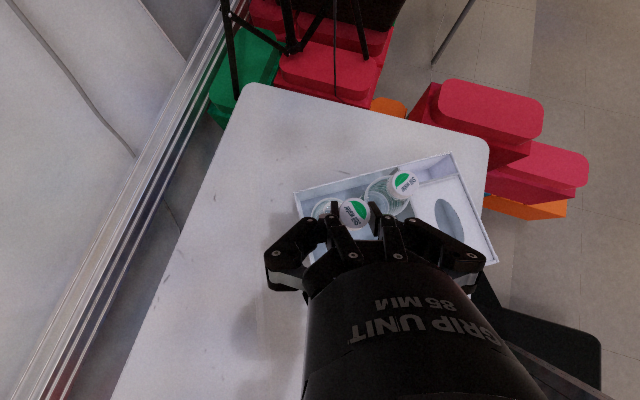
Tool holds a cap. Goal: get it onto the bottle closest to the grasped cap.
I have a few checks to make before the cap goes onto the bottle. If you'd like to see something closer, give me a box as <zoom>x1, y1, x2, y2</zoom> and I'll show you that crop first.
<zoom>280, 170, 380, 270</zoom>
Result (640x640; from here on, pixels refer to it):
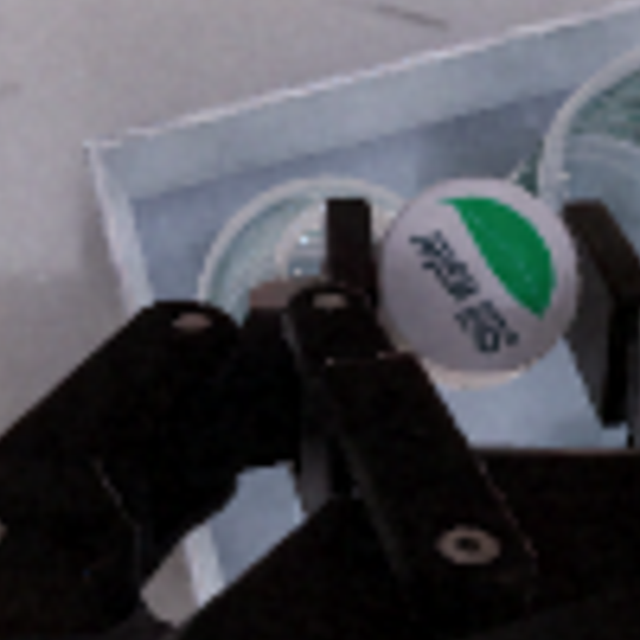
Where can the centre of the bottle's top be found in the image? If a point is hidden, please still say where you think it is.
[345, 265]
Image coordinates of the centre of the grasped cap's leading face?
[465, 290]
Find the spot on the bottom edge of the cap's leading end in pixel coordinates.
[469, 389]
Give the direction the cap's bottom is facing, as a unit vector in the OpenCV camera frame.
[0.02, 0.24, 0.97]
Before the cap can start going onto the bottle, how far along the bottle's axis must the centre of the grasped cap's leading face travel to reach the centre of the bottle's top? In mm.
Can't tell exactly from nearly end-on: probably 10 to 33 mm. A look from the side would help.
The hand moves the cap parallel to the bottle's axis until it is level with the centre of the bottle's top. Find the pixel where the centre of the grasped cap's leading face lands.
[453, 299]
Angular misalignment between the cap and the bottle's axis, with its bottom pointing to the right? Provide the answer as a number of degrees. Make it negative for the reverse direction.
0
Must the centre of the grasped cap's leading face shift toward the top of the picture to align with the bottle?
yes
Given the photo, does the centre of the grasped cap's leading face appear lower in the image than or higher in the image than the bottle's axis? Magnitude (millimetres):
lower, 6.1 mm
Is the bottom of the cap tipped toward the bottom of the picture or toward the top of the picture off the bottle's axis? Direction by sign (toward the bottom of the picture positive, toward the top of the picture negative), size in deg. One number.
3
